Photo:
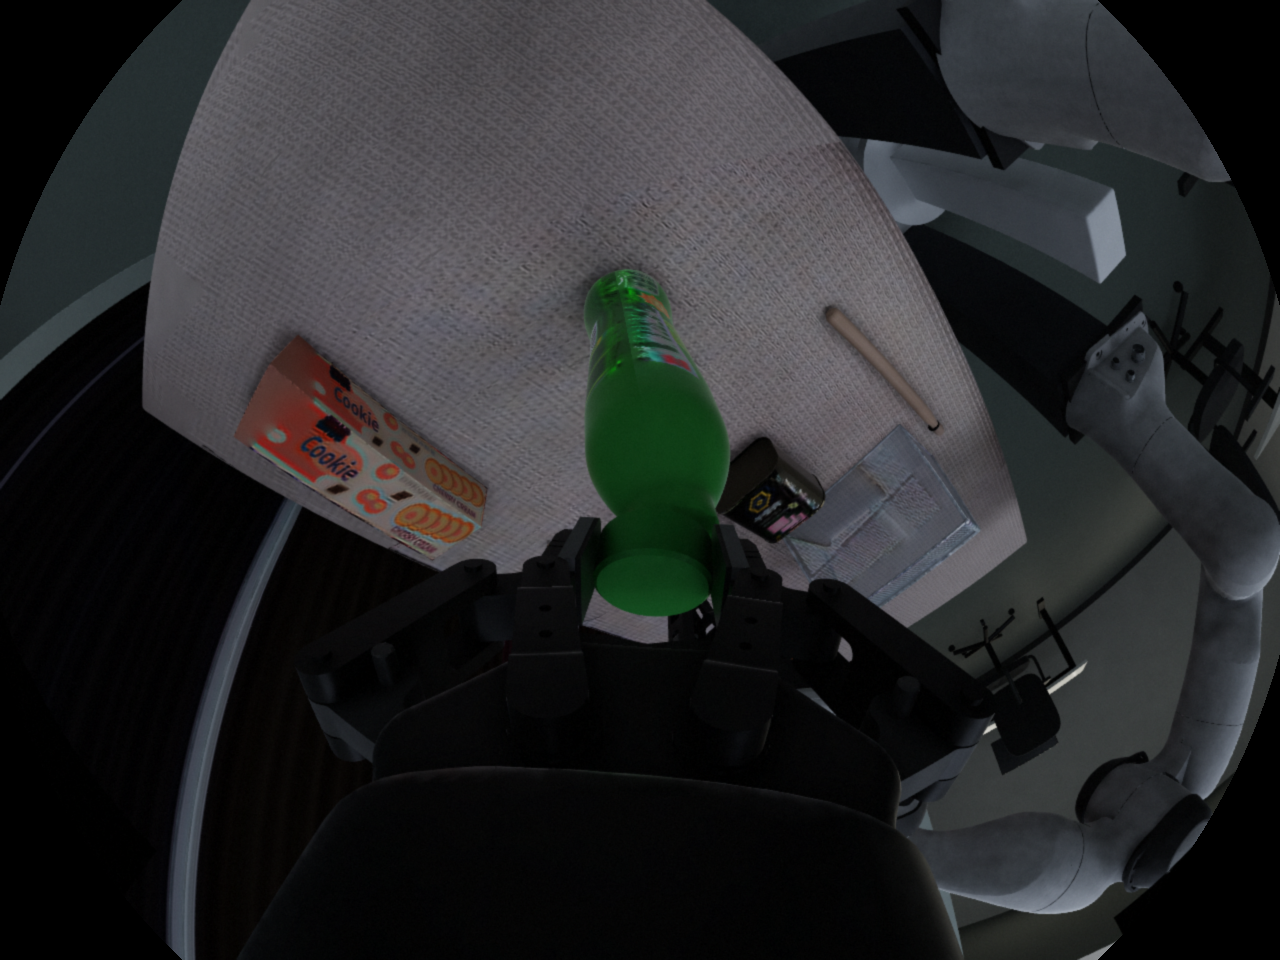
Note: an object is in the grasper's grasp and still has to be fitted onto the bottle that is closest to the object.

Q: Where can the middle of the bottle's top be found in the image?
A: (676, 540)
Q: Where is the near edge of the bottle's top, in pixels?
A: (671, 509)
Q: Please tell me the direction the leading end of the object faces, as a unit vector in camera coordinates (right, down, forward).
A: [0.08, -0.69, 0.72]
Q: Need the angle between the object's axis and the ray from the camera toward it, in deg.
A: 52°
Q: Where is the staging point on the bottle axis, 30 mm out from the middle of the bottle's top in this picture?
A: (690, 608)
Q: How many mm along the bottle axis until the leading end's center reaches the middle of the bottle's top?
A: 6 mm
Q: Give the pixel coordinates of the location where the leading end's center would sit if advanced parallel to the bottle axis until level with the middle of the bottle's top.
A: (653, 535)
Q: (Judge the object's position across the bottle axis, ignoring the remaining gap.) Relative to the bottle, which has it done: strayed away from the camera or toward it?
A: toward
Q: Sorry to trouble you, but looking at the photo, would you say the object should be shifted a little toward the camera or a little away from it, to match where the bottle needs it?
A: away
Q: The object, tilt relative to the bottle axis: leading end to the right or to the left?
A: Right
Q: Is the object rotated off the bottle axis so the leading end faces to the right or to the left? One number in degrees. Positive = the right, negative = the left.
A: 10
